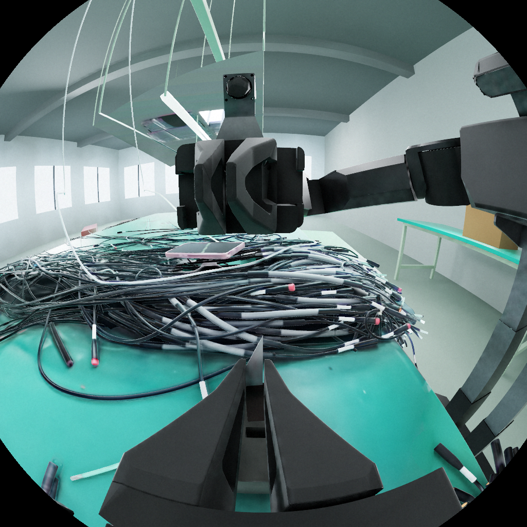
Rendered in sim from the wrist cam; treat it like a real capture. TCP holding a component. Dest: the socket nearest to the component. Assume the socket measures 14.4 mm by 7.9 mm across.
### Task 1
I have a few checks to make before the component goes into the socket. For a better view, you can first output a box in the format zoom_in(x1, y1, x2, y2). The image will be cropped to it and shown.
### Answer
zoom_in(200, 360, 300, 460)
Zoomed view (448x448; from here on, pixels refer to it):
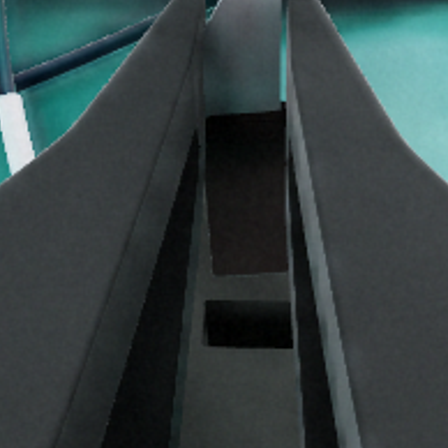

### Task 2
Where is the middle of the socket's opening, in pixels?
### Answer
[256, 324]

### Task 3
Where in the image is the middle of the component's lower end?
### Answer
[252, 266]

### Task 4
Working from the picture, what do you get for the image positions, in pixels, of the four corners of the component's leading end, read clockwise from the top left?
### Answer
[211, 257], [289, 252], [293, 275], [213, 280]

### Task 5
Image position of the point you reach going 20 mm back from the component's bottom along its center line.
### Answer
[249, 180]

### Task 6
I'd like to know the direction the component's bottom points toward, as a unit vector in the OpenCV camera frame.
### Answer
[0.00, 0.96, 0.28]

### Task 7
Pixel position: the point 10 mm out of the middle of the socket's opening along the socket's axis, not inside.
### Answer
[255, 292]

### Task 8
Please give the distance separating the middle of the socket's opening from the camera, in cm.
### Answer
14.7 cm

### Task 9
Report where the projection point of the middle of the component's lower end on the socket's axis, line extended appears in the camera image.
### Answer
[255, 291]

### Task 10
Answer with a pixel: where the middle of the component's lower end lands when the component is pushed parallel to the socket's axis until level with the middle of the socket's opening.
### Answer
[252, 300]

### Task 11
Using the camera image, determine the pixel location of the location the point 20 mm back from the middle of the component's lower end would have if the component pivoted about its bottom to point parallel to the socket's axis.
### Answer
[250, 186]

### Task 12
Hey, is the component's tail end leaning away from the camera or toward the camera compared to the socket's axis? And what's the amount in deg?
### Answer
3 deg away

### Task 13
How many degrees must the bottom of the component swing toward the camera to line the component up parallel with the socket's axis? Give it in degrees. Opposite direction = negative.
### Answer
-3

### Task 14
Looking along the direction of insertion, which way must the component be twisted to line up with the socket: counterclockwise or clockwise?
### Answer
clockwise

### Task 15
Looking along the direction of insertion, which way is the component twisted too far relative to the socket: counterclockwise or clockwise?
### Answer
counterclockwise

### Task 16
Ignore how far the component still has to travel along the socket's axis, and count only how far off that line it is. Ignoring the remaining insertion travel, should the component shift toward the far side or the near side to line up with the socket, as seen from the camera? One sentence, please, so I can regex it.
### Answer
It should shift toward the near side.

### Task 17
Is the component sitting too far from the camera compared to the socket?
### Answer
Yes

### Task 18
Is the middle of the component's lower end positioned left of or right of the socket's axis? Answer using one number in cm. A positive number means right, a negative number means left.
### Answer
0.0

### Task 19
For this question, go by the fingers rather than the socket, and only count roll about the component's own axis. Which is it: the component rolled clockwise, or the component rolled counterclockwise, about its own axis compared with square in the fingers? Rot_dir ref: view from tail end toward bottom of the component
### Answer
Counterclockwise
